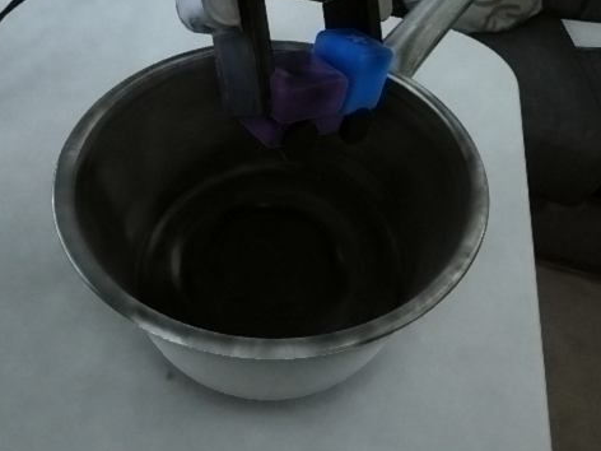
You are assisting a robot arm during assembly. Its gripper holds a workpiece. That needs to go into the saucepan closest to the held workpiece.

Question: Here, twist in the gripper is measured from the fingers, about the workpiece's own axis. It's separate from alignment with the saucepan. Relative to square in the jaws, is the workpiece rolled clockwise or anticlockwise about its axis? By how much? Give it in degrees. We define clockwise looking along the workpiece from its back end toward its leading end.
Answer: Anticlockwise, 1°
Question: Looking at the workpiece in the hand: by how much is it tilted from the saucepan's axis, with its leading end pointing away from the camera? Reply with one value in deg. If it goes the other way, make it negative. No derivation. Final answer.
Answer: -11
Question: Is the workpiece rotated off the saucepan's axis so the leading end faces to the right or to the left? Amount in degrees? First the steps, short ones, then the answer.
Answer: Leading end at (304, 134)
30 mm back along its center line: (326, 57)
If it were straight, that would be at (311, 63)
The difference has a component of 15.2 px to the right
At about 3.15 px/mm, that's 15.2 / 3.15 = 4.8 mm
Its back end leans asin(4.8 / 30) = 9° that way, so its leading end points to the left
=> Left, 9°
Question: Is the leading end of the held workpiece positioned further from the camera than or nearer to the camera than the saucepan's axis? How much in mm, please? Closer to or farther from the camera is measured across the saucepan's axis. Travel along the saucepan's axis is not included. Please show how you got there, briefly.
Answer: Leading end at (304, 134), saucepan at (277, 144)
Gap along the axis ≈ 8.4 mm
Pushed straight in, it lands at (303, 151)
Its miss has a component of 5.7 px nearer to the camera
Scale that way ≈ 1.84 px/mm
Offset = 5.7 / 1.84 = 3.1 mm
=> Nearer, 3.1 mm
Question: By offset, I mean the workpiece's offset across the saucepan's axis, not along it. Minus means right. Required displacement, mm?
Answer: 9.9 mm
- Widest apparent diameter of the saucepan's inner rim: 409 px
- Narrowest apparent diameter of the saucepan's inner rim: 293 px
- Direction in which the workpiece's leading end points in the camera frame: [-0.22, 0.81, 0.54]
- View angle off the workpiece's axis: 60°
